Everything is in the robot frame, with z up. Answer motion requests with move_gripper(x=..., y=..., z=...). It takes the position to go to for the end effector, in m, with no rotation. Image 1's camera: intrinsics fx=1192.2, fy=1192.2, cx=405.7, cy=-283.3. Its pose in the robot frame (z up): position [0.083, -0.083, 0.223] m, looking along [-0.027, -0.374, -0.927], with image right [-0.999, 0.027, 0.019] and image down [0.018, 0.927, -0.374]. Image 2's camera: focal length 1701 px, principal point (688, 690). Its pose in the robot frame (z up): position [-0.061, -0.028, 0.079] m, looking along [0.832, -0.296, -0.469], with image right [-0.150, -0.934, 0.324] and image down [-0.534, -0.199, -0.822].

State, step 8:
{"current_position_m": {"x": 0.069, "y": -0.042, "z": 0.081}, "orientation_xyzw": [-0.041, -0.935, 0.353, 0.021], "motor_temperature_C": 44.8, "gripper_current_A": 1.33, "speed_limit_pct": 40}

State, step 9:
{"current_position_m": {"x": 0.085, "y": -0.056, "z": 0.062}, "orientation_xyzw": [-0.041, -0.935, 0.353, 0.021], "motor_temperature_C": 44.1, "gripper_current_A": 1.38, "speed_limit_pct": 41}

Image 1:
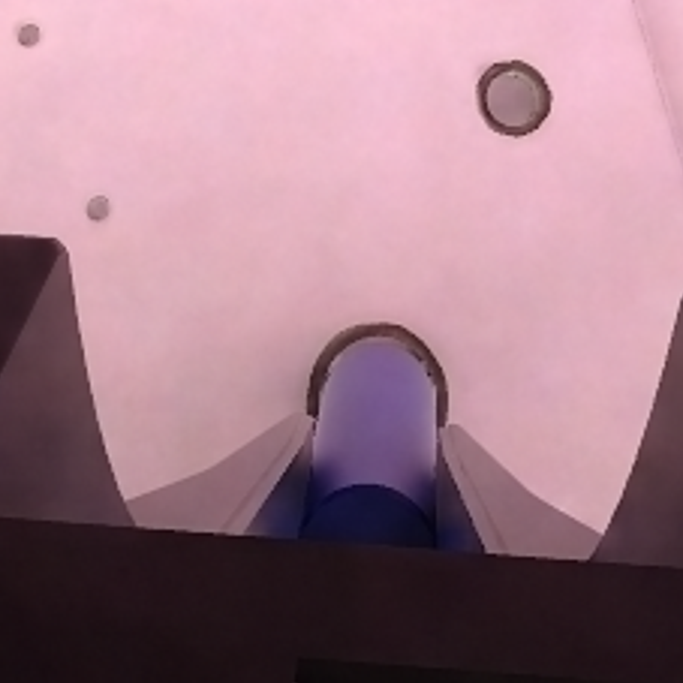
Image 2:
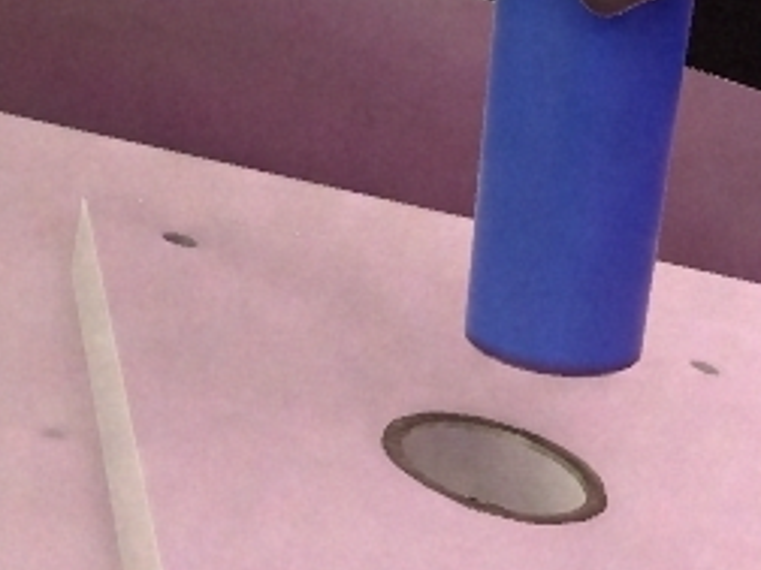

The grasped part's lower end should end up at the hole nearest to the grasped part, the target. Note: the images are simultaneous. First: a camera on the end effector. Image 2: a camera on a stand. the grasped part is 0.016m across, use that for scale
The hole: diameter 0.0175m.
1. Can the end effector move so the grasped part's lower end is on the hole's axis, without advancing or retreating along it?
move_gripper(x=0.085, y=-0.054, z=0.062)
